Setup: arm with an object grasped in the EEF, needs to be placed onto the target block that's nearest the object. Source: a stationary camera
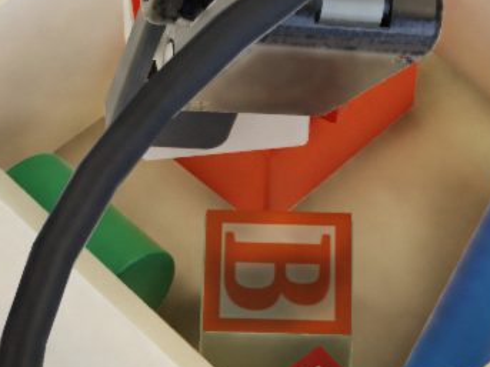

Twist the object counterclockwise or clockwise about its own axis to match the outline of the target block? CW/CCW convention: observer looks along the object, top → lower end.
clockwise
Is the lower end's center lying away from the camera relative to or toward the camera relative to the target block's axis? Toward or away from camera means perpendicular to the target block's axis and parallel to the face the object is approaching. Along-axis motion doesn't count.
away
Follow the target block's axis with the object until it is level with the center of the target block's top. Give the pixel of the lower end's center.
[213, 256]
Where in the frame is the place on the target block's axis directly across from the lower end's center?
[285, 104]
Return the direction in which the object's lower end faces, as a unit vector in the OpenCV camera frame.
[0.00, 0.55, 0.84]
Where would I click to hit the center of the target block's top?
[277, 271]
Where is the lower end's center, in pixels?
[215, 89]
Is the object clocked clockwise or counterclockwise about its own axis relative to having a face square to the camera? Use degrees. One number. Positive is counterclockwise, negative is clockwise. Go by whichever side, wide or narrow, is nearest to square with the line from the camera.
7
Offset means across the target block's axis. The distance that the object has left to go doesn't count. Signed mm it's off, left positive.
12.9 mm
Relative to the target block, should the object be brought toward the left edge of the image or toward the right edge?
It should be brought toward the right edge.
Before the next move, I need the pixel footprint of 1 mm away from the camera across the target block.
4.2
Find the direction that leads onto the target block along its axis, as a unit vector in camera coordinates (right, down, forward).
[-0.01, 0.57, 0.82]
